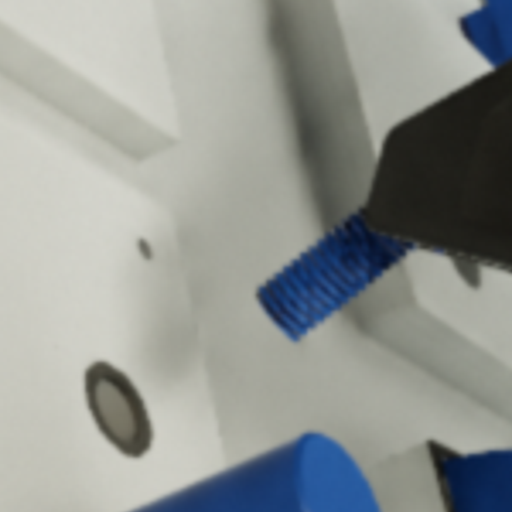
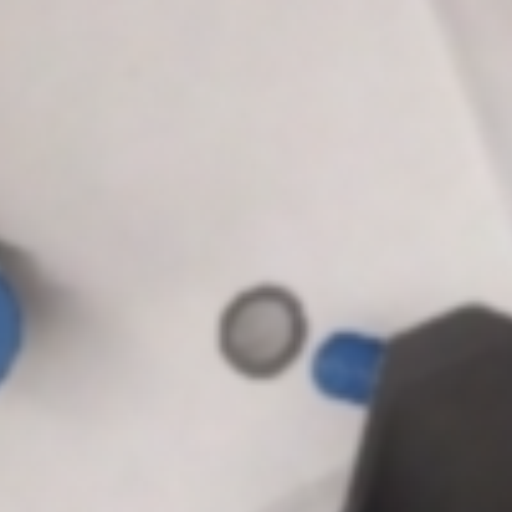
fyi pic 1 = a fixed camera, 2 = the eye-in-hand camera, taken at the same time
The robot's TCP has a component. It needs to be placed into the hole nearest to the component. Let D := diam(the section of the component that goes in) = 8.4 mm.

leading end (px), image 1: [276, 315]
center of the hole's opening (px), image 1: [119, 409]
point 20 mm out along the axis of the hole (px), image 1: [258, 346]
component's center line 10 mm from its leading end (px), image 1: [341, 264]
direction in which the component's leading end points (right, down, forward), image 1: [-0.79, 0.62, 0.01]
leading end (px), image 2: [338, 364]
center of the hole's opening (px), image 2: [263, 332]
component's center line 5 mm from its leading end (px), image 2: [363, 370]
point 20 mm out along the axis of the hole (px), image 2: [313, 371]
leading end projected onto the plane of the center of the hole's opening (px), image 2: [276, 318]
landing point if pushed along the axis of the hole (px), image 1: [111, 390]
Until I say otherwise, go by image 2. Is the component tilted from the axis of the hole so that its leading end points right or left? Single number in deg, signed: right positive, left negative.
-17.0
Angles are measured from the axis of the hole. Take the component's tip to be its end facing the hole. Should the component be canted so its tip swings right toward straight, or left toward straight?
Right
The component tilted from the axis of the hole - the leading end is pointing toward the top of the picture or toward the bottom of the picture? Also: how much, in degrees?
3.4° down
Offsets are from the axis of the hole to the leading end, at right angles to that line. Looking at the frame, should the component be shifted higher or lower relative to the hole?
Lower
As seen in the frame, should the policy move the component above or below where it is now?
Below
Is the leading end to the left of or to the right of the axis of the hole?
right
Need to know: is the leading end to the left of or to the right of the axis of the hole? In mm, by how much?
2 mm right
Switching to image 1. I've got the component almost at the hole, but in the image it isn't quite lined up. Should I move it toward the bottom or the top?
bottom
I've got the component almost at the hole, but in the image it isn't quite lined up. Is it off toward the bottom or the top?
top
